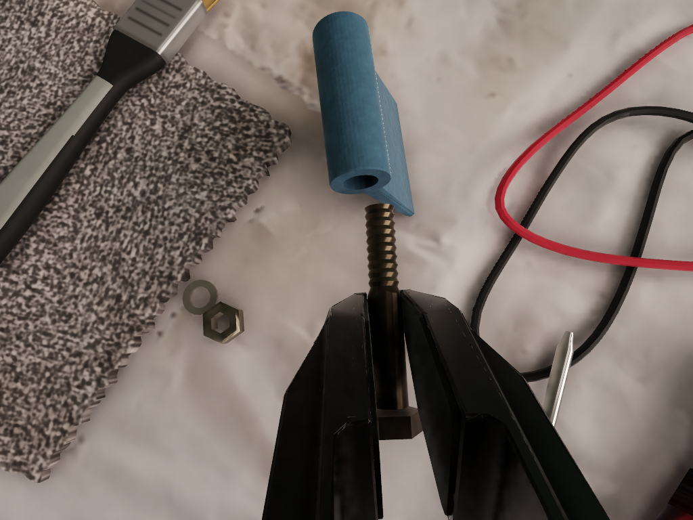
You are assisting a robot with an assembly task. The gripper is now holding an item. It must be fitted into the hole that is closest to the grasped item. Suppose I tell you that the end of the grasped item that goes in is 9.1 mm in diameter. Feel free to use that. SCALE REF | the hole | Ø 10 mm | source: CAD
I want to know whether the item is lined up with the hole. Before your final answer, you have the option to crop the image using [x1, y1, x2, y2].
[250, 130, 470, 350]
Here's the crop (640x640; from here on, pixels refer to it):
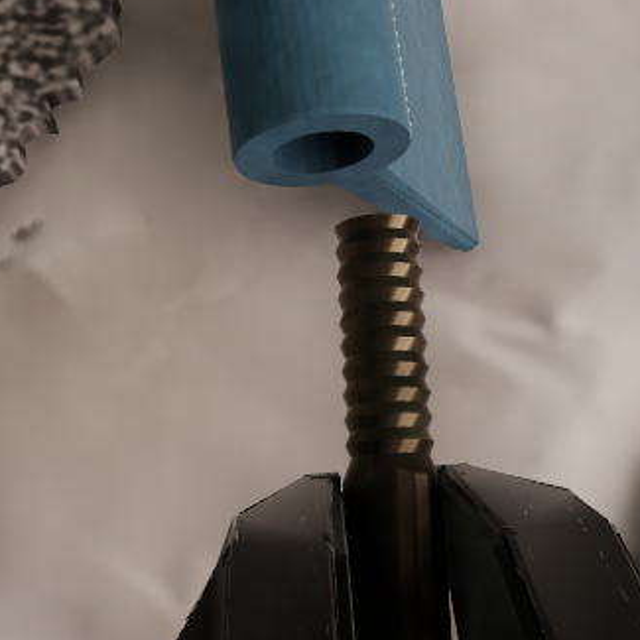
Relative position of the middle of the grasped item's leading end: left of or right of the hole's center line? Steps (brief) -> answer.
Leading end at [376, 227], hole at [322, 153]
Gap along the axis ≈ 7.4 mm
Pushed straight in, it lands at [366, 156]
Its miss has a component of 43.1 px right
Scale that way ≈ 10.31 px/mm
Offset = 43.1 / 10.31 = 4.2 mm
Answer: Right
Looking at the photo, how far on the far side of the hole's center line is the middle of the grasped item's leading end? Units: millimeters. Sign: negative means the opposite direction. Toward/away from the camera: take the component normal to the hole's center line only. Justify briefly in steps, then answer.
Leading end at [376, 227], hole at [322, 153]
Gap along the axis ≈ 7.4 mm
Pushed straight in, it lands at [366, 156]
Its miss has a component of 9.8 px farther from the camera
Scale that way ≈ 3.93 px/mm
Offset = 9.8 / 3.93 = 2.5 mm
Answer: 2.5
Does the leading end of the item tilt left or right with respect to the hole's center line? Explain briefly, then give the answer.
Leading end at [376, 227]
30 mm back along its center line: [395, 540]
If it were straight, that would be at [420, 538]
The difference has a component of 25.6 px left
At about 10.94 px/mm, that's 25.6 / 10.94 = 2.3 mm
Its back end leans asin(2.3 / 30) = 4° that way, so its leading end points right
Answer: Right
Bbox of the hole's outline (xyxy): [271, 130, 374, 173]
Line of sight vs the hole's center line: 68 degrees
